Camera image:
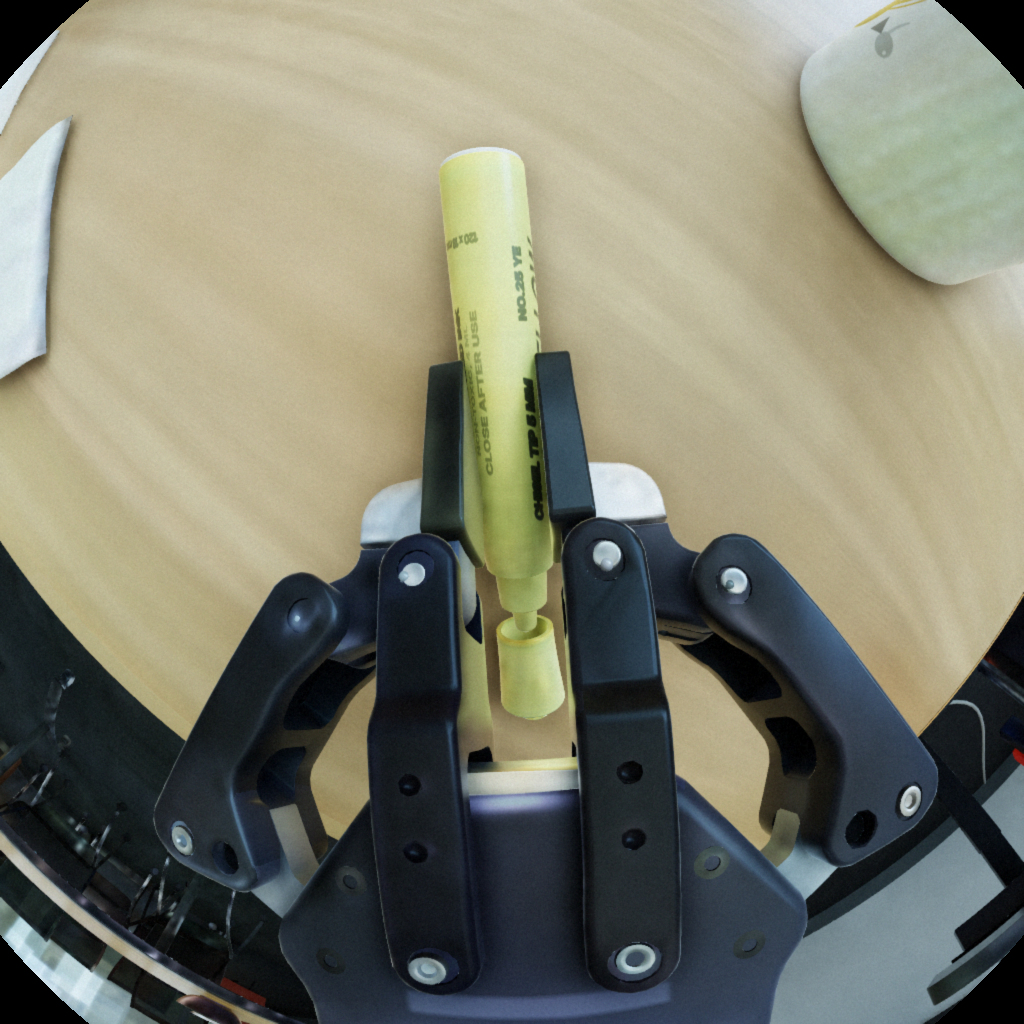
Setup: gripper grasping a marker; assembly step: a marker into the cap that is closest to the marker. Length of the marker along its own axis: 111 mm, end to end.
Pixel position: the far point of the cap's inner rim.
(523, 616)
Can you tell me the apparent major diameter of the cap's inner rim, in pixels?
46 px
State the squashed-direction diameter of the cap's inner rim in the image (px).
23 px
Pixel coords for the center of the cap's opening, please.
(524, 627)
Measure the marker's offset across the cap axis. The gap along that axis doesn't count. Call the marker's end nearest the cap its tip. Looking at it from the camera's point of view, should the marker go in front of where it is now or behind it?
behind
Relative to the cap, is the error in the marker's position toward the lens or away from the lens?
Toward the lens
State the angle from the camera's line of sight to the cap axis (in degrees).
60°
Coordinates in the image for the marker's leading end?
(526, 632)
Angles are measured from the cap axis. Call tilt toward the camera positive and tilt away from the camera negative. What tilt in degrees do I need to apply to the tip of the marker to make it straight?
+3°
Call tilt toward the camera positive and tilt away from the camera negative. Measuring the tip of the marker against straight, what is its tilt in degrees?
-3°
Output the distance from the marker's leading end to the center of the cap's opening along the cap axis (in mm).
2.6 mm
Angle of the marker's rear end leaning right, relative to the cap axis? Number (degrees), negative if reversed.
1
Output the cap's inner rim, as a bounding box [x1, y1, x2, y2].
[501, 616, 547, 639]
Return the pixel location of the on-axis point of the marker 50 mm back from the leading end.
(507, 432)
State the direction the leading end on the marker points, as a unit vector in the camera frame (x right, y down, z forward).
[0.09, 0.95, 0.31]
